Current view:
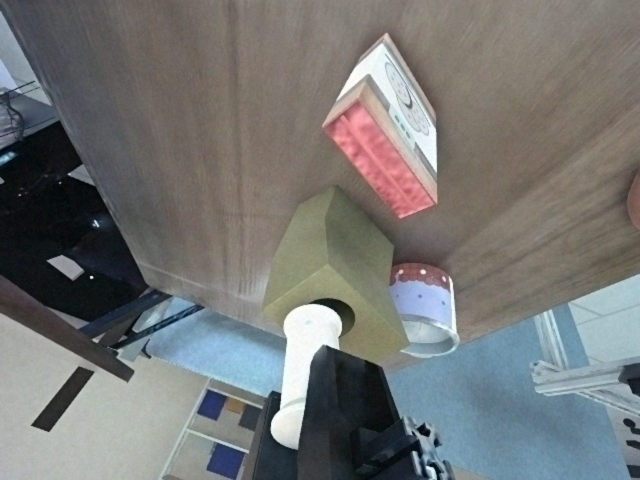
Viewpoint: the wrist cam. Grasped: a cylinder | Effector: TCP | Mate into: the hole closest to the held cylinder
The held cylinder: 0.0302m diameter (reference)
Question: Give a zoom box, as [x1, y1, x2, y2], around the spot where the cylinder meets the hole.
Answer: [230, 270, 380, 420]
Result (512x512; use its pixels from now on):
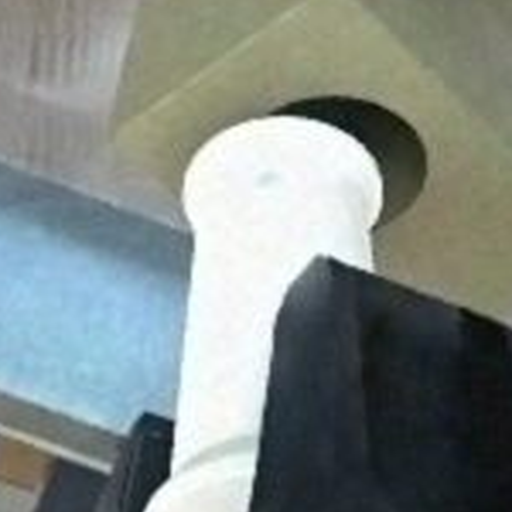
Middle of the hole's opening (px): (330, 171)
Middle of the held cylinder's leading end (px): (283, 189)
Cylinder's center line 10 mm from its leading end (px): (282, 243)
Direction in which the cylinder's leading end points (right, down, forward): [-0.02, -0.49, 0.87]
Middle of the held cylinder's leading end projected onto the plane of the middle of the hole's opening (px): (283, 169)
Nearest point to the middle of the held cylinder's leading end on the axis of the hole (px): (331, 191)
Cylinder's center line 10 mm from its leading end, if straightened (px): (283, 242)
